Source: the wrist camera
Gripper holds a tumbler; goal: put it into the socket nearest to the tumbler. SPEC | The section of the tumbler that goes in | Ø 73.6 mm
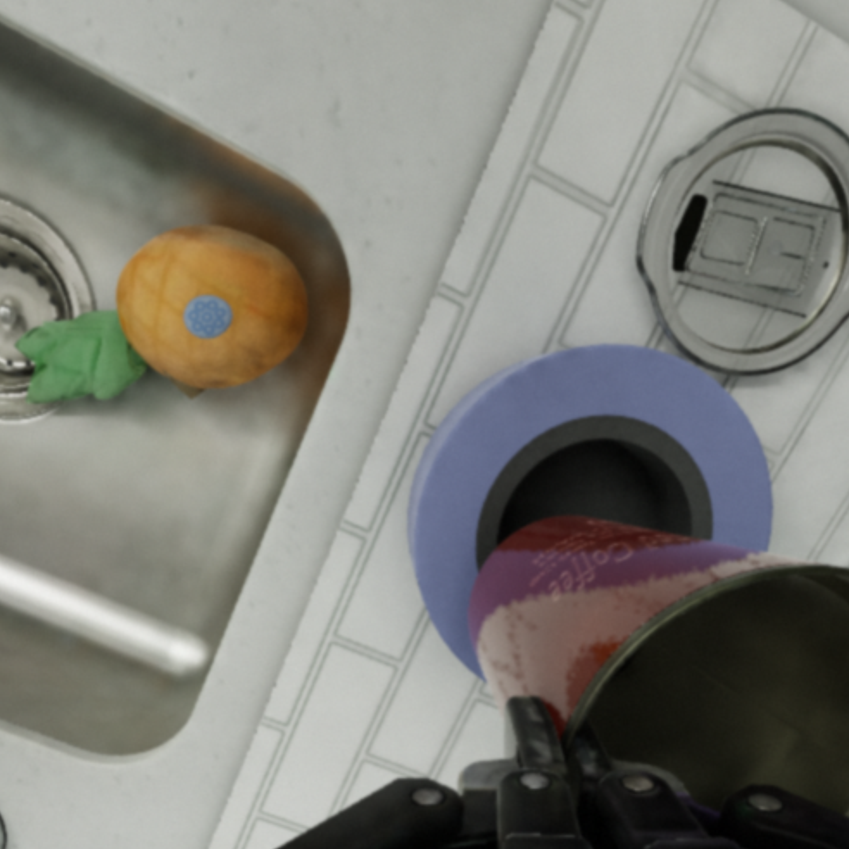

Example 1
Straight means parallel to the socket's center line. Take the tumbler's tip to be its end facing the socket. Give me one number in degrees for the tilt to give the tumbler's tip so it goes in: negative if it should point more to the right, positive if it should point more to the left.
-2.9°

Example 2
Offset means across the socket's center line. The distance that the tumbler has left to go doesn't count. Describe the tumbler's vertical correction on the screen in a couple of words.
Move it up

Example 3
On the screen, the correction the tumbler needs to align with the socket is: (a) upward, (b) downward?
(a) upward

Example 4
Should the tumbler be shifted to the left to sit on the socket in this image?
No

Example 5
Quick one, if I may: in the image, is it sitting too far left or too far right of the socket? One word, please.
left
